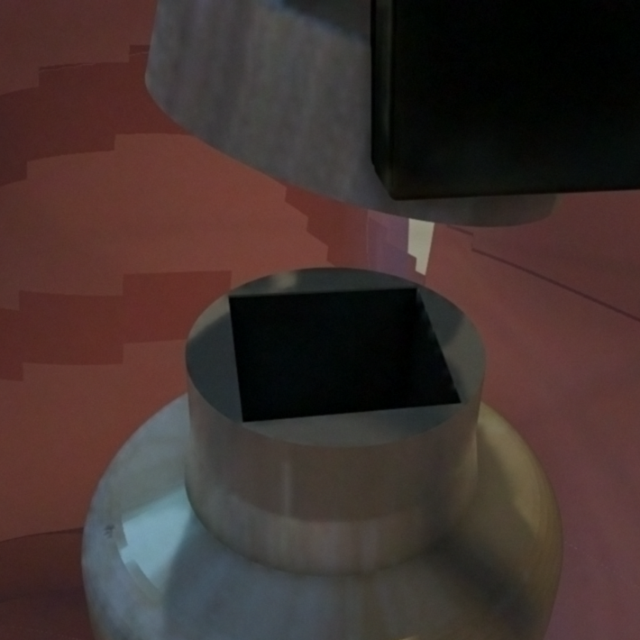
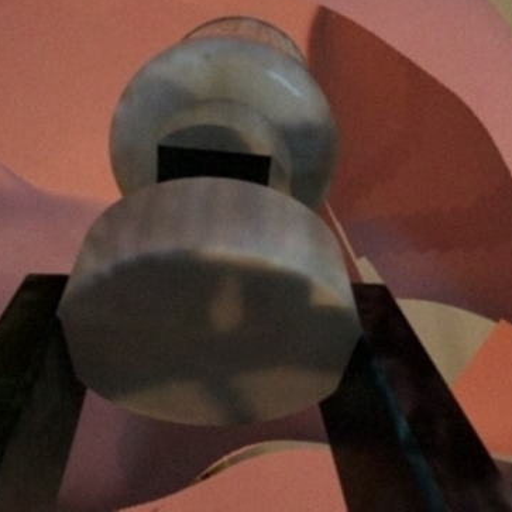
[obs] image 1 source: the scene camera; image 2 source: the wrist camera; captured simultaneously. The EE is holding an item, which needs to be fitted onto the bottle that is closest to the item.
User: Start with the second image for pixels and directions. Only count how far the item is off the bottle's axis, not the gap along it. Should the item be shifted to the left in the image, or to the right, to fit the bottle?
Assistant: It should be shifted to the left.
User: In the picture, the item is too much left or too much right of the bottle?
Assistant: Too much right
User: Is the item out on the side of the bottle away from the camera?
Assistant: Yes
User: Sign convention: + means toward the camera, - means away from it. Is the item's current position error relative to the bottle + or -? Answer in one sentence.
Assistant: The error is -.
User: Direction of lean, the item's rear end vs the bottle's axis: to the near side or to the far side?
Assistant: Far side
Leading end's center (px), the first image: (365, 127)
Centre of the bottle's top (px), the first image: (339, 345)
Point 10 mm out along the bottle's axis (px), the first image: (342, 262)
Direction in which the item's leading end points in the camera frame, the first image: [-0.32, 0.84, 0.43]
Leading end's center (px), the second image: (211, 283)
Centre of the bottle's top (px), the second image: (210, 202)
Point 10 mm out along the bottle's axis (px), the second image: (205, 227)
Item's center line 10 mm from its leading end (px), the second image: (207, 341)
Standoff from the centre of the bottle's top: 23.1 mm
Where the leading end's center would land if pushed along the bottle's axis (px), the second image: (222, 213)
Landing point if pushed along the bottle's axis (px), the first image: (355, 330)
